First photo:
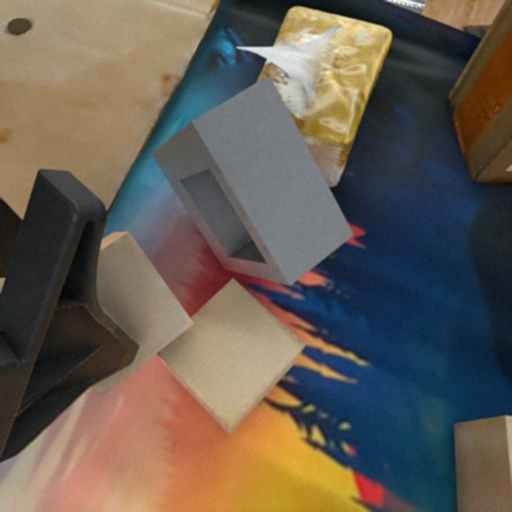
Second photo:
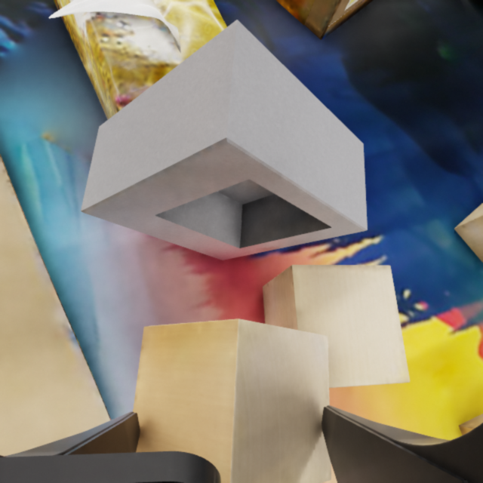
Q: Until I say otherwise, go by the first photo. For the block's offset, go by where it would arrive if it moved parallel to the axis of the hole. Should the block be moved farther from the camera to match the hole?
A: No
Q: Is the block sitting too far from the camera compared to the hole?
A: Yes
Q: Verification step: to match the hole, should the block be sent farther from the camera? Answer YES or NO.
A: NO
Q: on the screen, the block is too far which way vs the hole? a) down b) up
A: a
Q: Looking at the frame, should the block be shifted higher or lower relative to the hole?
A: Higher
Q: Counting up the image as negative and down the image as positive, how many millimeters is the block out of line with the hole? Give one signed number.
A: +3.5 mm
